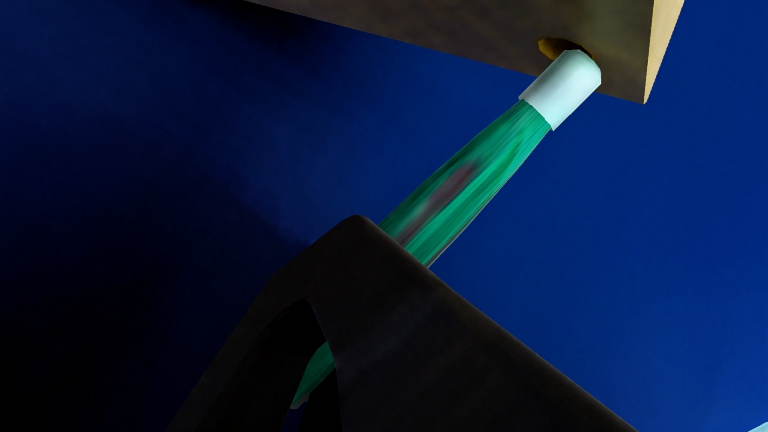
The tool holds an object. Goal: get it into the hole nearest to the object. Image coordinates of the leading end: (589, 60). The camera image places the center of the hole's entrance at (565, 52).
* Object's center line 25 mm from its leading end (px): (429, 218)
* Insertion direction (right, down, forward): [0.38, -0.91, 0.14]
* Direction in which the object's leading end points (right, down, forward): [0.70, -0.70, -0.10]
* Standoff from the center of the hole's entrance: 2 mm
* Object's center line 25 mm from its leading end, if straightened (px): (508, 268)
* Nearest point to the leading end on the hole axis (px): (559, 66)
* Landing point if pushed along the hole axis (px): (595, 44)
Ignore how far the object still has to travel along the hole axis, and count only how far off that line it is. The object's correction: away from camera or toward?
Away from the camera.
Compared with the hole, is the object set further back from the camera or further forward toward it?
Further forward
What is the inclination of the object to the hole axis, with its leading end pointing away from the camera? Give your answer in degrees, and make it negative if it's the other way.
-10.4
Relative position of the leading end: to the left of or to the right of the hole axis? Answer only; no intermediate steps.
Right
